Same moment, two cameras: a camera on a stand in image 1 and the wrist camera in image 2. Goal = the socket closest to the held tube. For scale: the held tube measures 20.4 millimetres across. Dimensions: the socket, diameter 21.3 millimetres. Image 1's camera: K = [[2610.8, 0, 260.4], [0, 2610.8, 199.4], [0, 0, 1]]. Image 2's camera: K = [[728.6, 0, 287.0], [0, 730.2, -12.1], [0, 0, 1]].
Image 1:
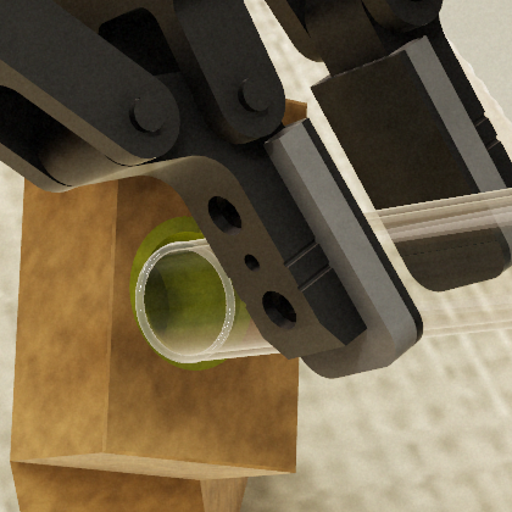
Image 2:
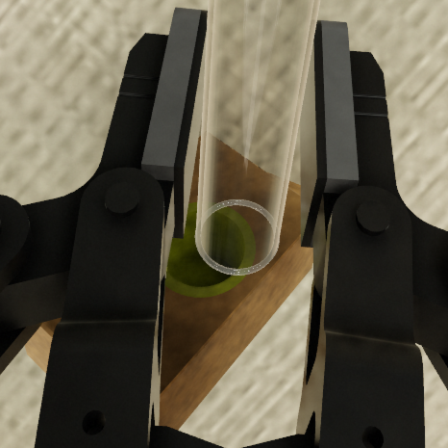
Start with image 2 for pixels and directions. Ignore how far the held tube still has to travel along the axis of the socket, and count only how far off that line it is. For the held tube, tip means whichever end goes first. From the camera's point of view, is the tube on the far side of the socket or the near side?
The near side
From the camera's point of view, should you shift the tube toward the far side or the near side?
The far side
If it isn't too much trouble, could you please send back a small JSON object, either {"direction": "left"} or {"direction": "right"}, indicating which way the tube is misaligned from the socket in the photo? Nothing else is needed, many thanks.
{"direction": "right"}
